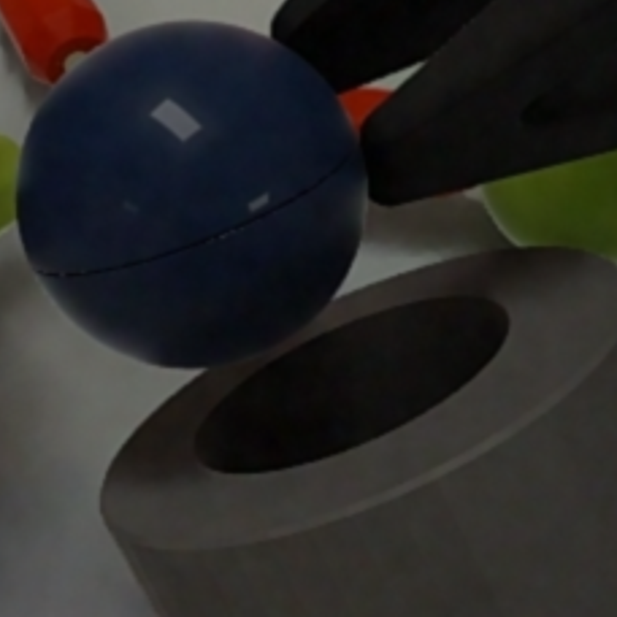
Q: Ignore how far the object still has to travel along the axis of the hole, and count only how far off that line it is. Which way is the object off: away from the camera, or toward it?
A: toward

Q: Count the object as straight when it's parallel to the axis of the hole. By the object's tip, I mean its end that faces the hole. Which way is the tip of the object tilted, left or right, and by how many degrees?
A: Left, 5 degrees

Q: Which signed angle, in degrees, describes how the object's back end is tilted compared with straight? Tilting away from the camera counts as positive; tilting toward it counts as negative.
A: -4°

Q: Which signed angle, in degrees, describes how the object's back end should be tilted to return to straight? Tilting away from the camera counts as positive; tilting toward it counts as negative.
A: +4°

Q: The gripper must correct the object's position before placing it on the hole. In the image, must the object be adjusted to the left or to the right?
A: To the right

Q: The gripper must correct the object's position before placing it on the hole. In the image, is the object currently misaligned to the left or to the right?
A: To the left
